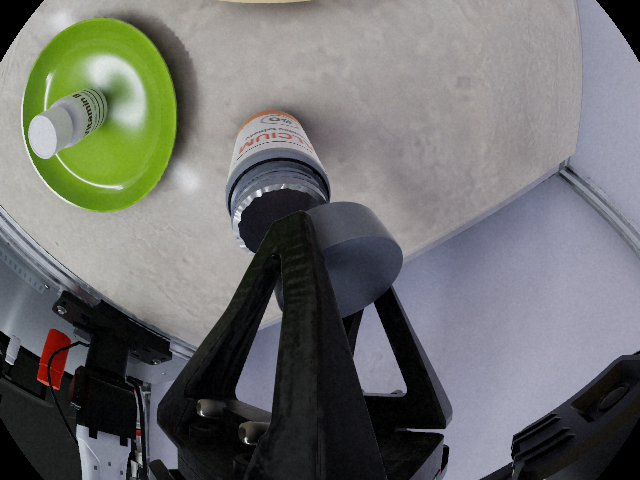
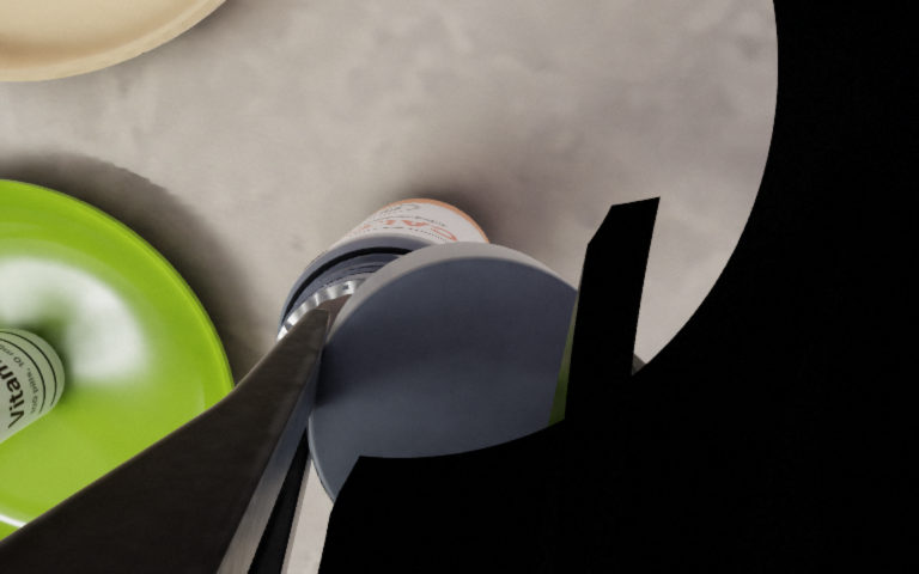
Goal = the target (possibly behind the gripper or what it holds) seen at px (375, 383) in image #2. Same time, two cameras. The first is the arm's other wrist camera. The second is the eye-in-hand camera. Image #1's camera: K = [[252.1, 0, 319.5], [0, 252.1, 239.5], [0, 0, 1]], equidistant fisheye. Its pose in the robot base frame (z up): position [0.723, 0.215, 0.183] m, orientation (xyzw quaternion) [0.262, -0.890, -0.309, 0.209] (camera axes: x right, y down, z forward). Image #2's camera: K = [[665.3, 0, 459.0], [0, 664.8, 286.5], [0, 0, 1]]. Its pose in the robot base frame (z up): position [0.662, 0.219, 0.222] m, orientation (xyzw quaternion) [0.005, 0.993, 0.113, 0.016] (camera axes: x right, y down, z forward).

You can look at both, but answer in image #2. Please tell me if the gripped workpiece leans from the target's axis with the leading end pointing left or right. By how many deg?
5.8° left
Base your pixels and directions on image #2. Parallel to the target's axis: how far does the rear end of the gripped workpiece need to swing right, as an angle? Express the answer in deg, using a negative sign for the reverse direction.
-5.8
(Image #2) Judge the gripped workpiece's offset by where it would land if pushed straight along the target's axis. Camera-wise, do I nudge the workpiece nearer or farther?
farther
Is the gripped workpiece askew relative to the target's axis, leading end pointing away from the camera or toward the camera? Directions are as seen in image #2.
Away
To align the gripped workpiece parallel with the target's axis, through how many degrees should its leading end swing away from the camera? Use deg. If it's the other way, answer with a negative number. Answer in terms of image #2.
-4.6
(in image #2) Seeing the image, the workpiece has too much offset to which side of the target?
The right
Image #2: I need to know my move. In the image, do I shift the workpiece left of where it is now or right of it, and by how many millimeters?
Left of it, 15.6 mm
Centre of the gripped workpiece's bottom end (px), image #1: (327, 252)
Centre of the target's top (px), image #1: (282, 228)
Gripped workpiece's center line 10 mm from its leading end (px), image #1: (336, 271)
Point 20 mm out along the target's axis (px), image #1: (288, 264)
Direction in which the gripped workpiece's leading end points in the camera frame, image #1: [-0.33, -0.66, 0.68]
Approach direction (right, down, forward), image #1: [-0.21, -0.66, 0.72]
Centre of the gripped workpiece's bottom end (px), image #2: (464, 383)
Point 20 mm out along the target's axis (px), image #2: (355, 429)
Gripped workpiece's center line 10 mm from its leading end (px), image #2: (470, 403)
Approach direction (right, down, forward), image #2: [0.03, -0.22, 0.97]
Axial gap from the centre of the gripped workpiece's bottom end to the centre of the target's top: 10.4 mm
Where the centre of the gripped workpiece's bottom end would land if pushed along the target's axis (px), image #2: (465, 363)
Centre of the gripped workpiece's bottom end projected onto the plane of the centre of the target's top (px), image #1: (321, 236)
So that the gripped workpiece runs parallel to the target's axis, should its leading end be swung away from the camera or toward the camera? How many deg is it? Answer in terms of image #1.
2.8° away
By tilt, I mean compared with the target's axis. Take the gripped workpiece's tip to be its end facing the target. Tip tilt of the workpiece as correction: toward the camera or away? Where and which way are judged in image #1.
As correction, the tip should be tilted 2.8° away from the camera.
